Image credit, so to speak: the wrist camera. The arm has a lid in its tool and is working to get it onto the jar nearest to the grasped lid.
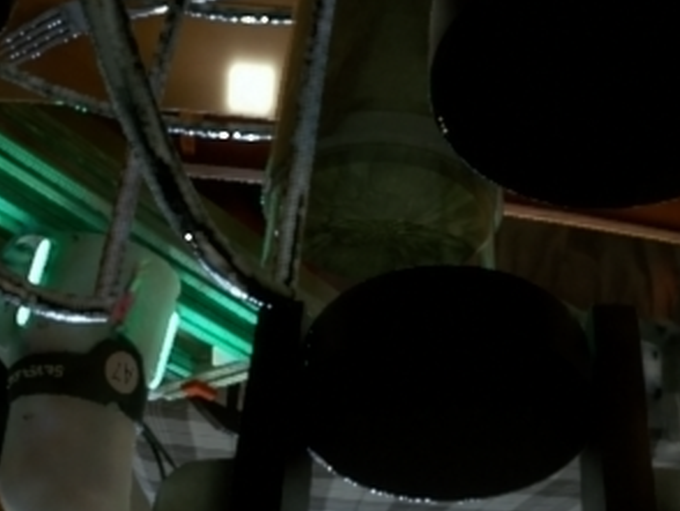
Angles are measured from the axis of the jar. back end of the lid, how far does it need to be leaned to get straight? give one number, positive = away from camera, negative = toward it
+14°

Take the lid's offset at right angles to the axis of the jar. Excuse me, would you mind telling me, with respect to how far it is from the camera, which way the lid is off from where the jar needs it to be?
Too near the camera

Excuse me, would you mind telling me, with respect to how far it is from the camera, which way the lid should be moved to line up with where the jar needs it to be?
Farther from the camera
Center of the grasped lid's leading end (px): [445, 366]
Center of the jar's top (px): [381, 228]
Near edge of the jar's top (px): [378, 161]
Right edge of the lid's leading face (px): [586, 371]
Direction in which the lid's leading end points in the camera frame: [0.05, -0.78, 0.62]
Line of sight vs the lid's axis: 51°
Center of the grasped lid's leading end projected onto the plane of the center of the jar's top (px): [446, 225]
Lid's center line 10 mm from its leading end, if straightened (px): [445, 425]
